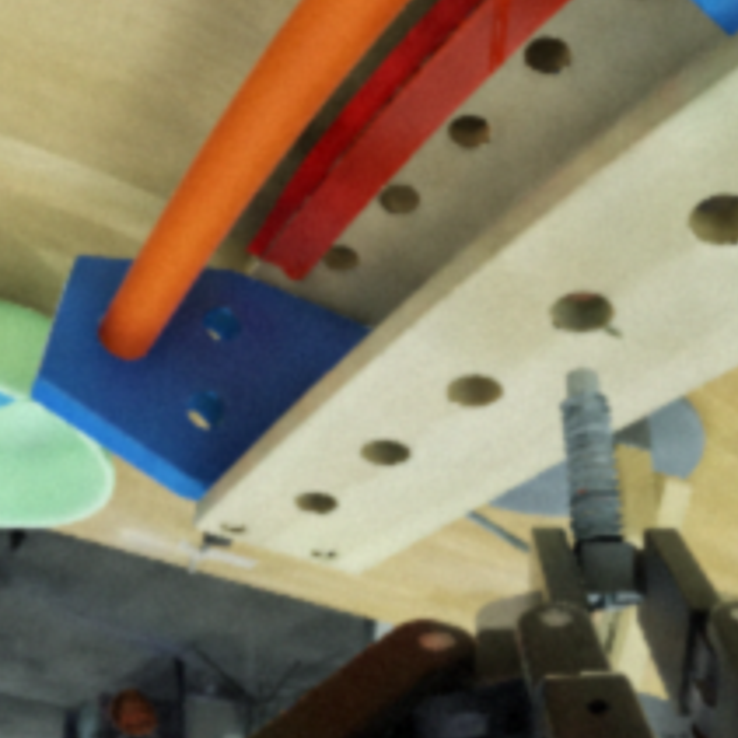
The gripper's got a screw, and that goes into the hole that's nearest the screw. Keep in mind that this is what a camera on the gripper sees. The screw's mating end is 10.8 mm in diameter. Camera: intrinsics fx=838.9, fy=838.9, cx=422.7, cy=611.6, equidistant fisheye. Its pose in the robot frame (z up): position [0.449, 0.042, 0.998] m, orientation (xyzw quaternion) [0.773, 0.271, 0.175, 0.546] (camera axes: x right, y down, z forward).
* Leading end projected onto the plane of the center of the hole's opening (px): (577, 325)
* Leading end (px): (581, 374)
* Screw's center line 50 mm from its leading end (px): (603, 596)

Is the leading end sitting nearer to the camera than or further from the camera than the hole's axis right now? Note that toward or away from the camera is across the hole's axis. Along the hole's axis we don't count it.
Further

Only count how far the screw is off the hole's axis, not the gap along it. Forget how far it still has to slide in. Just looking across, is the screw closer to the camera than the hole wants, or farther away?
farther away
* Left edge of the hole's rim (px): (550, 316)

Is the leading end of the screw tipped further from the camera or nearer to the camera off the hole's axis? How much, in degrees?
Nearer, 9 degrees

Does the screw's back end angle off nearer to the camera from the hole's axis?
No
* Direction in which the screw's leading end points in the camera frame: [-0.03, -0.98, 0.20]
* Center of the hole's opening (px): (582, 313)

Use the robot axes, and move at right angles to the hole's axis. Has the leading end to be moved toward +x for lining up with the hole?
No

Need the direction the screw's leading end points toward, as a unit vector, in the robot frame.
[-0.14, 0.09, -0.99]
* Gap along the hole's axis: 14 mm

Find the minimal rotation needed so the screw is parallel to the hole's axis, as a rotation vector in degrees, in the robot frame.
[-5, -8, 0]
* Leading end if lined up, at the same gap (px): (586, 362)
